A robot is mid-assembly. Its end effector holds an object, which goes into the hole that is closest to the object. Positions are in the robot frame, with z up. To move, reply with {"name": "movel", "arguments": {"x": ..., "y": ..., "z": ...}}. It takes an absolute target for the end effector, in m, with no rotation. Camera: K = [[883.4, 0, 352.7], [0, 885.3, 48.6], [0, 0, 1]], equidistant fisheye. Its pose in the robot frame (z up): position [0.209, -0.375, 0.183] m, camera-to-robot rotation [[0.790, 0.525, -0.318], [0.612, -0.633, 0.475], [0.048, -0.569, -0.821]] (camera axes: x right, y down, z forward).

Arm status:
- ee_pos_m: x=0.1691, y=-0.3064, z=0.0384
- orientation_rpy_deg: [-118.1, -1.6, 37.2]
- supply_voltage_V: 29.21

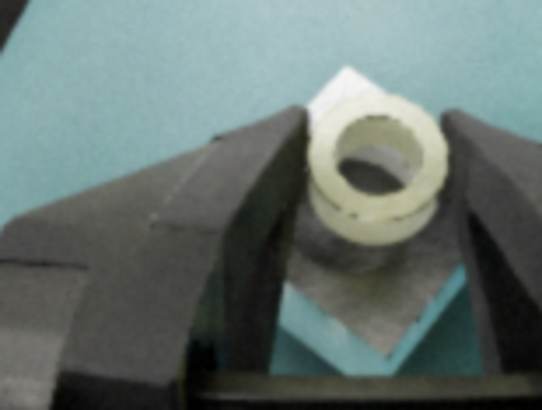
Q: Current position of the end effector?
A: x=0.1691, y=-0.3064, z=0.0384

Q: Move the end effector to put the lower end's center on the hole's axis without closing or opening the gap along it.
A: {"name": "movel", "arguments": {"x": 0.1675, "y": -0.3114, "z": 0.0384}}

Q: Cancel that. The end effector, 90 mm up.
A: {"name": "movel", "arguments": {"x": 0.1691, "y": -0.3064, "z": 0.1284}}
